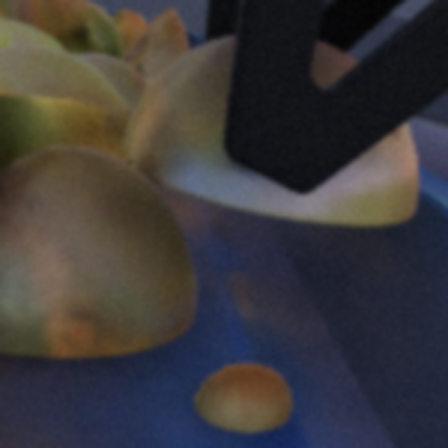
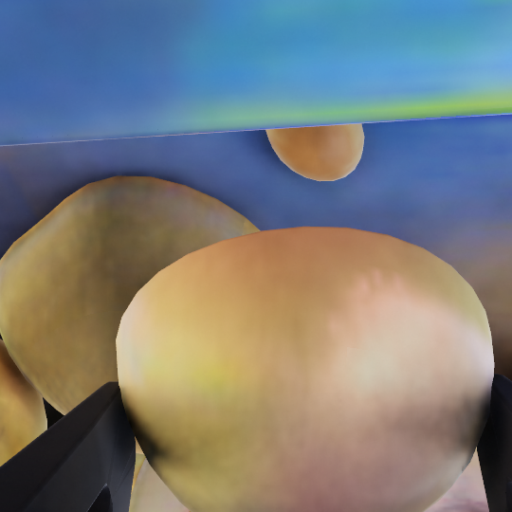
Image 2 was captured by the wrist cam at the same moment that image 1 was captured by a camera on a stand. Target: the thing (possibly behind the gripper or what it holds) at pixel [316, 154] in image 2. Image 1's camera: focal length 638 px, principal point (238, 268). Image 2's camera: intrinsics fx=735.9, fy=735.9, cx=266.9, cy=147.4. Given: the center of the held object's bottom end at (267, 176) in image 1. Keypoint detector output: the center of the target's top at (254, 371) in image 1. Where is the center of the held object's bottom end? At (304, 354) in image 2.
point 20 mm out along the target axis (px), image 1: (282, 286)
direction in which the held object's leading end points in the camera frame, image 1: [-0.19, 0.91, 0.36]
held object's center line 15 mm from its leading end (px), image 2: (308, 449)
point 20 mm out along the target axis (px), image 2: (322, 225)
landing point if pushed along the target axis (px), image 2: (296, 189)
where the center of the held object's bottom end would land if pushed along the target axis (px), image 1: (215, 354)
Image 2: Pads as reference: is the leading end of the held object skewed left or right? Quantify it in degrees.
0 deg
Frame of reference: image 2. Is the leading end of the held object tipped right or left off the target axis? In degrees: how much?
0 deg
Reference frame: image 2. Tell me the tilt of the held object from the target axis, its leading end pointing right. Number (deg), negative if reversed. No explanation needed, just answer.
0
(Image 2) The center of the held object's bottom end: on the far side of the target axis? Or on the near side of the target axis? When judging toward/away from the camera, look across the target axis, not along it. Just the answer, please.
far side
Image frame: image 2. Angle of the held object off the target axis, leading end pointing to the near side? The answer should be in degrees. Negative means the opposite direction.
4
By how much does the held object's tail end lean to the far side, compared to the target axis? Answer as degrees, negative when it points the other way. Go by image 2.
4
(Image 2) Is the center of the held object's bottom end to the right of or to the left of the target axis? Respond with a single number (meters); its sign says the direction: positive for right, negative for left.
-0.0043
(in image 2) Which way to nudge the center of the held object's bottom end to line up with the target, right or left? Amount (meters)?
0.0043 m right
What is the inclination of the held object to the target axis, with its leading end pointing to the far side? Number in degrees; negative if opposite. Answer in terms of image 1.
1
